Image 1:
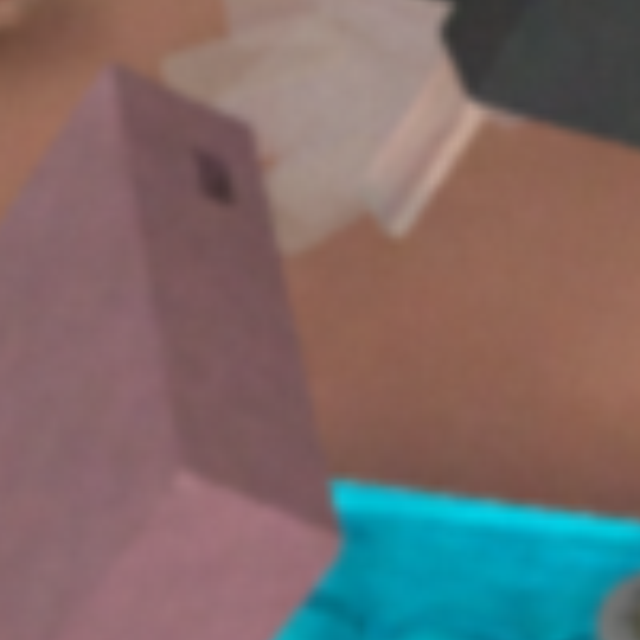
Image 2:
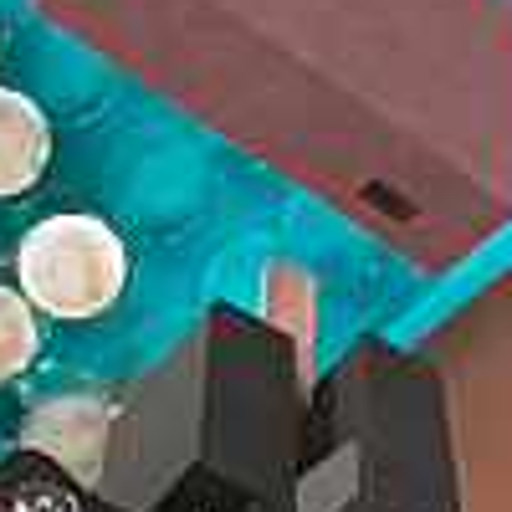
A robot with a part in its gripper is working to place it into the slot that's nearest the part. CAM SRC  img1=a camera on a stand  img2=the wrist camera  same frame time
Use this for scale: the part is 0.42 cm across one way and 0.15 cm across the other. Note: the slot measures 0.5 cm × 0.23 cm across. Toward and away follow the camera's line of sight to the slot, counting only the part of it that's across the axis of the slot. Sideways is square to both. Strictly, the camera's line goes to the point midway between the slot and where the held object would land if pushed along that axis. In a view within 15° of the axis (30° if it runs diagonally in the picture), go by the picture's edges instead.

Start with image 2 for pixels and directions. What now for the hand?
Tilt the part's rear end 2° away from the camera, pivoting on its leading end. Turn it 16° clockwise, as seen from its rear end. Move the part 7.5 mm right and 4.8 mm towards the camera. Then slide it straight in.

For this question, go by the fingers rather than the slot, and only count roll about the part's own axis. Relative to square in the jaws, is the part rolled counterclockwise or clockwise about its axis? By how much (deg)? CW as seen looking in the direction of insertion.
Unclear from this view: probably between 6° clockwise and 24° counterclockwise. A closer look or another angle would help.

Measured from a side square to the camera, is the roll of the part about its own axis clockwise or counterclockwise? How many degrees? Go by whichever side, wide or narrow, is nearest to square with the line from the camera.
Can't tell exactly from this view: somewhere between 43° clockwise and 13° clockwise. I'd look again from closer, or from another side.
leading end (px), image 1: x=379, y=214
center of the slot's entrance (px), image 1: x=214, y=177
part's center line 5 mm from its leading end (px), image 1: x=425, y=146
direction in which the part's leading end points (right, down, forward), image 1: [-0.45, 0.71, 0.54]
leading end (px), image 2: x=289, y=271
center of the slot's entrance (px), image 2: x=390, y=201
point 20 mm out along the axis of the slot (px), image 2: x=378, y=382
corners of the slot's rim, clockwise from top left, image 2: x=357, y=193, x=375, y=177, x=423, y=209, x=404, y=225
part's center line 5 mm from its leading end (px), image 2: x=287, y=313
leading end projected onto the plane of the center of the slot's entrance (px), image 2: x=293, y=239
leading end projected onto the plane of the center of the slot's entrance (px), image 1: x=342, y=264
